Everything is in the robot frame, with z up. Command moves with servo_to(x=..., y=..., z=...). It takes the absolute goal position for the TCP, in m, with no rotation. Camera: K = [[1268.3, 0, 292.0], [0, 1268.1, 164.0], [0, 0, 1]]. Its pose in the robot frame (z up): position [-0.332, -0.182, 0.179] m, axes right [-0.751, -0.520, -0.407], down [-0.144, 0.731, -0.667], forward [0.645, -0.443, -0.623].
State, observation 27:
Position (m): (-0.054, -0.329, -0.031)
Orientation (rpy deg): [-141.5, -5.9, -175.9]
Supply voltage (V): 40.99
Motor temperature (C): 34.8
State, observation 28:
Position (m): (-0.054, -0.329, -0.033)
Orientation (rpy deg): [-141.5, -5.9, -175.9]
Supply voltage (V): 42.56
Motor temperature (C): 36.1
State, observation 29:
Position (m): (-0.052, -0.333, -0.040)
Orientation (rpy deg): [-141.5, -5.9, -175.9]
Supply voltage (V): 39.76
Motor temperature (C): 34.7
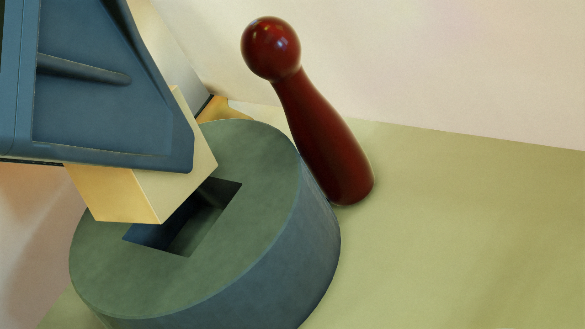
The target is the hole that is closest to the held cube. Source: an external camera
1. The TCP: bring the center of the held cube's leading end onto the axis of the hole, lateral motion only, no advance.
servo_to(x=-0.053, y=-0.336, z=-0.040)
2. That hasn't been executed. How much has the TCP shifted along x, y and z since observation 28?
(0.002, -0.004, -0.007)
